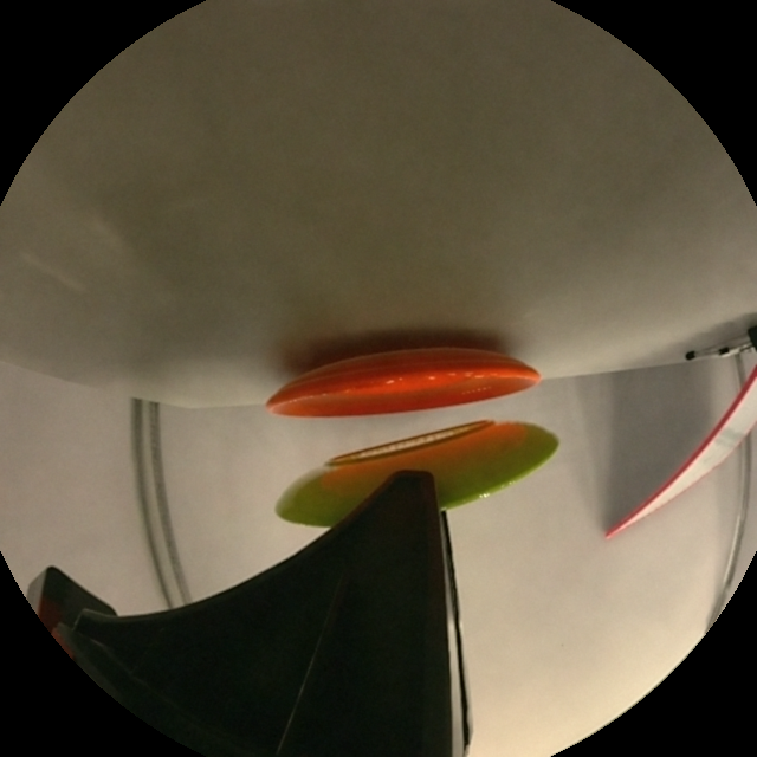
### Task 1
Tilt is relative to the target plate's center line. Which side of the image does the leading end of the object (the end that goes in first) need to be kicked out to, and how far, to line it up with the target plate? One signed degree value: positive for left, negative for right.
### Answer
-8°
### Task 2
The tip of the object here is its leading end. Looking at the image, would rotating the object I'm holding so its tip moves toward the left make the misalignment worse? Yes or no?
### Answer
Yes
